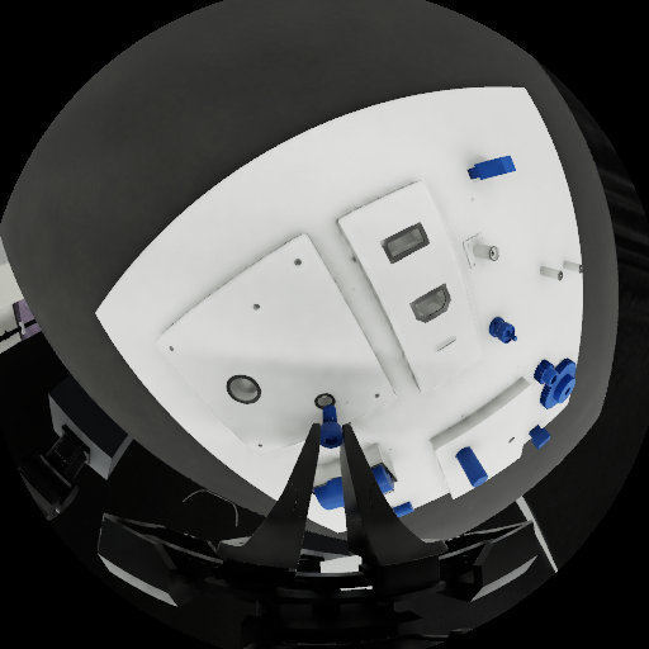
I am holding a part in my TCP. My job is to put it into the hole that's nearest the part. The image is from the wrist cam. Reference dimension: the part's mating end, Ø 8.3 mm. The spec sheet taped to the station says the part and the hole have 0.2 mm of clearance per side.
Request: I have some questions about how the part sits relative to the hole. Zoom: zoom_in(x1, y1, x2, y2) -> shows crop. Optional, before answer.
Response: zoom_in(270, 360, 400, 490)
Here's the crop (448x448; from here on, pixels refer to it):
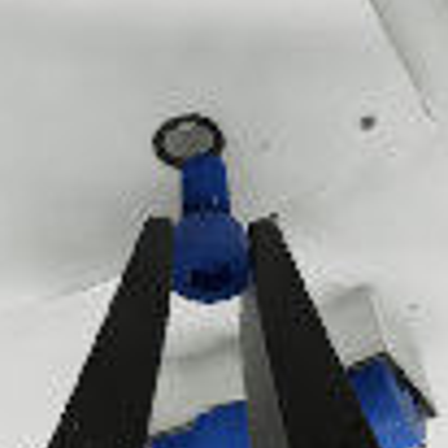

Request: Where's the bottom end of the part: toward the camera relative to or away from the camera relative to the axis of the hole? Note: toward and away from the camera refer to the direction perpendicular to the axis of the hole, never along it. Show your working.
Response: Leading end at (203,170), hole at (188,143)
Gap along the axis ≈ 0.8 mm
Pushed straight in, it lands at (202,167)
Its miss has a component of 25.2 px away from the camera
Scale that way ≈ 4.21 px/mm
Offset = 25.2 / 4.21 = 6.0 mm
Answer: away

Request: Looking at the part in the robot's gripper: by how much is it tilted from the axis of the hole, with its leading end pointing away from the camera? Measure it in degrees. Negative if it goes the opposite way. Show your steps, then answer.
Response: Leading end at (203,170)
20 mm back along its center line: (208,239)
If it were straight, that would be at (211,251)
The difference has a component of 11.3 px toward the camera
At about 4.17 px/mm, that's 11.3 / 4.17 = 2.7 mm
Its back end leans asin(2.7 / 20) = 8° that way, so its leading end points away from the camera
Answer: 8

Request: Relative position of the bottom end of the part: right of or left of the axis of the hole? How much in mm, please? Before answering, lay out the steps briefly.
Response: Leading end at (203,170), hole at (188,143)
Gap along the axis ≈ 0.8 mm
Pushed straight in, it lands at (202,167)
Its miss has a component of 11.9 px right
Scale that way ≈ 5.66 px/mm
Offset = 11.9 / 5.66 = 2.1 mm
Answer: right, 2.1 mm
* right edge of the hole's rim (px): (213,140)
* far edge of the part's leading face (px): (204,189)
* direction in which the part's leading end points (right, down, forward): [-0.03, -0.23, 0.97]
